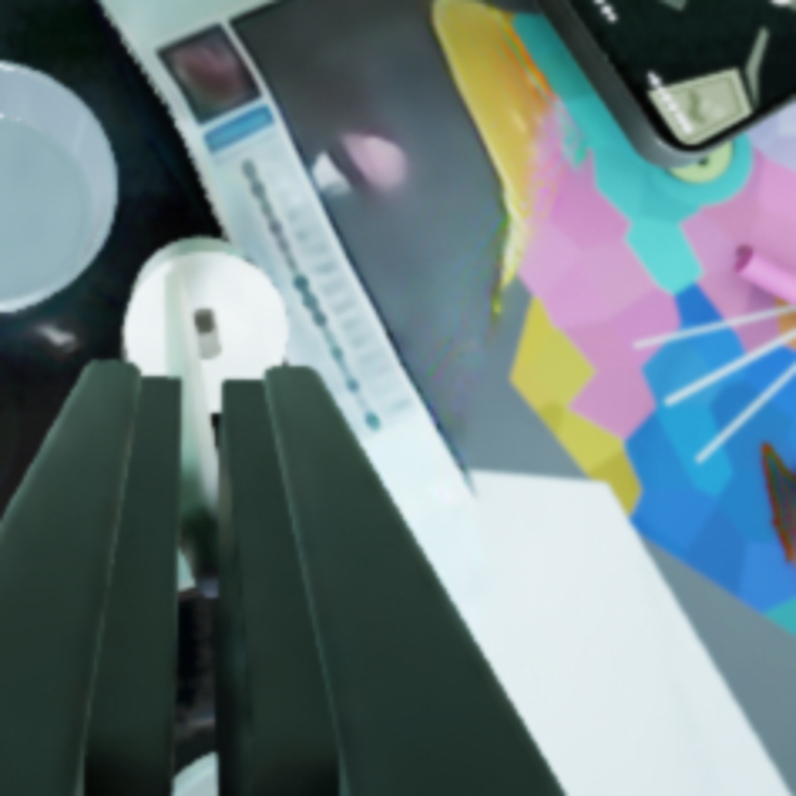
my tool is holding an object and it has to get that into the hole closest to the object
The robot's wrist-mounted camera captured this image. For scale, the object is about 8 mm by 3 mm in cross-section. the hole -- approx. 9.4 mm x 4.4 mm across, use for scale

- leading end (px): (177, 292)
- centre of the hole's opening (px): (206, 333)
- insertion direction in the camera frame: [-0.01, -0.21, 0.98]
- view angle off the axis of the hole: 9 deg
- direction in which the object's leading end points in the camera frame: [-0.02, -0.26, 0.97]
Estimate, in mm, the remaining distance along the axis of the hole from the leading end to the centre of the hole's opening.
Can't tell exactly from nearly end-on: about 0 to 6 mm. A side view would settle it.
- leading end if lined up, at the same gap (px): (206, 334)
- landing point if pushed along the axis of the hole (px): (177, 292)
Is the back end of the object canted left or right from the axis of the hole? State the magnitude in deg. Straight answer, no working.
0 deg
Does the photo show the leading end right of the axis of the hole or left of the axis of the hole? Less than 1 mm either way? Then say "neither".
left
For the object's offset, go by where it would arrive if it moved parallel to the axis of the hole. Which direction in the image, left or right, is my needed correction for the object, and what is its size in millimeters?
Right, 5 mm
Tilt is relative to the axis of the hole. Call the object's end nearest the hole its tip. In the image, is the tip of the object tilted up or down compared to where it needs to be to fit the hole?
up
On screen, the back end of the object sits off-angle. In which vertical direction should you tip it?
Up
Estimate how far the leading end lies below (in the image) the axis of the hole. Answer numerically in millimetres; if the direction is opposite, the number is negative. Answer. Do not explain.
-7
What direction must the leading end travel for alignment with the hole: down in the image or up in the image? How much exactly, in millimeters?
down, 7 mm
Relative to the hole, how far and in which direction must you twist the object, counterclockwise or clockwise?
Twist it 12° clockwise.
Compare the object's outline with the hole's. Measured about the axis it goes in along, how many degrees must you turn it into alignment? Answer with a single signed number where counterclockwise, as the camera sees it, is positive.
-12 degrees
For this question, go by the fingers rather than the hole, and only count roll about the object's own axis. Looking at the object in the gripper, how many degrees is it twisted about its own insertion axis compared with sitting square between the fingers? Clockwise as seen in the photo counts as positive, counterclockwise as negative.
-22°
